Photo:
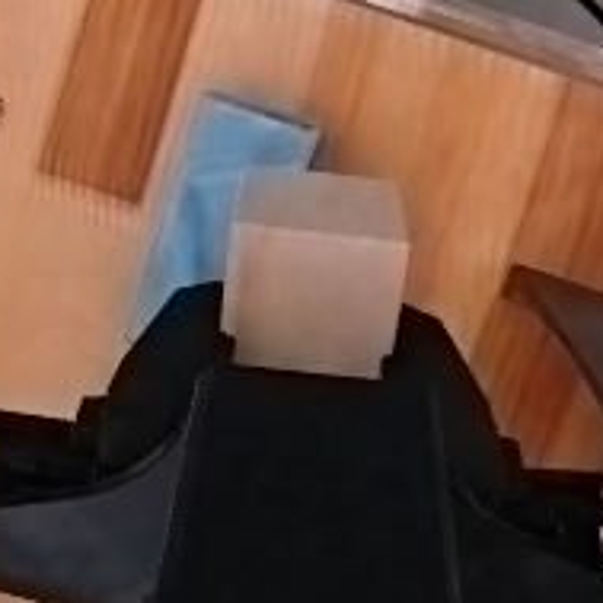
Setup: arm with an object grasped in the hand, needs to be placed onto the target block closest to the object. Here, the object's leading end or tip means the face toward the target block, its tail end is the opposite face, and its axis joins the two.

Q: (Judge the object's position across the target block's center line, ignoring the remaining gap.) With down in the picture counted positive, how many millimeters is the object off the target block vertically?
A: 10 mm
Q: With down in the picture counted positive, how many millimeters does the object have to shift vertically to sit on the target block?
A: -10 mm
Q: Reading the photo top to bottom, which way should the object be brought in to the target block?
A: Toward the top
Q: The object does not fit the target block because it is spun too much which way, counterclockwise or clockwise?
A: counterclockwise
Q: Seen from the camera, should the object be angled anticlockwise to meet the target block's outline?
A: No
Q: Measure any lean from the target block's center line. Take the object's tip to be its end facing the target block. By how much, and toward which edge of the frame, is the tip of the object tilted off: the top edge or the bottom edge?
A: 15° toward the top edge
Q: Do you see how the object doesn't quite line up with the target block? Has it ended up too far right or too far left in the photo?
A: It's ended up too far right.
